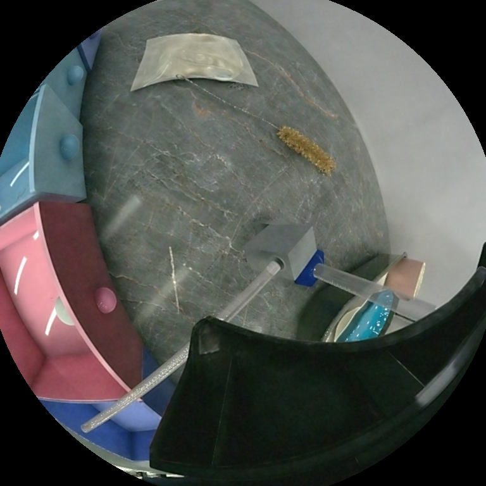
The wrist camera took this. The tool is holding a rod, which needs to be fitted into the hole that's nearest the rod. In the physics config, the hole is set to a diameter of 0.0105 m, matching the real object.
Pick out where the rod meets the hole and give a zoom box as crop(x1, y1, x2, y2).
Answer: crop(230, 210, 330, 310)
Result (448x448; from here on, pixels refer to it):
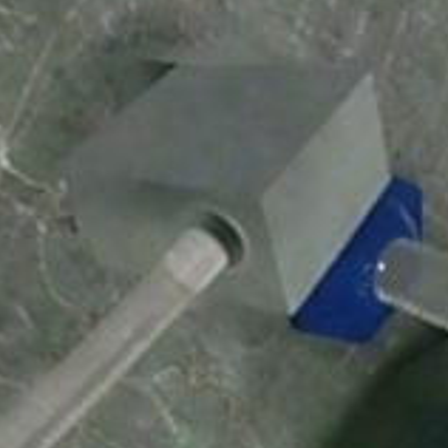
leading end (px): (207, 247)
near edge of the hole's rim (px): (229, 221)
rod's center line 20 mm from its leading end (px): (113, 346)
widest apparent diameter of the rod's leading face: 50 px
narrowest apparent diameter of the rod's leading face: 21 px
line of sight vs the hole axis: 54°
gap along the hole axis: 1.6 mm
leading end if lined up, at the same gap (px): (207, 245)
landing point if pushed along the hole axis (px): (213, 240)
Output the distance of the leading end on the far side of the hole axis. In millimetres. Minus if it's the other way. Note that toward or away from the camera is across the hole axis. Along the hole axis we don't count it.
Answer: 0.4
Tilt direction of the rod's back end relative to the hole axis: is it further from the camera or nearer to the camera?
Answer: further
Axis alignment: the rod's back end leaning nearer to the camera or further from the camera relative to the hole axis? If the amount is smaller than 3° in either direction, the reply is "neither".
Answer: further
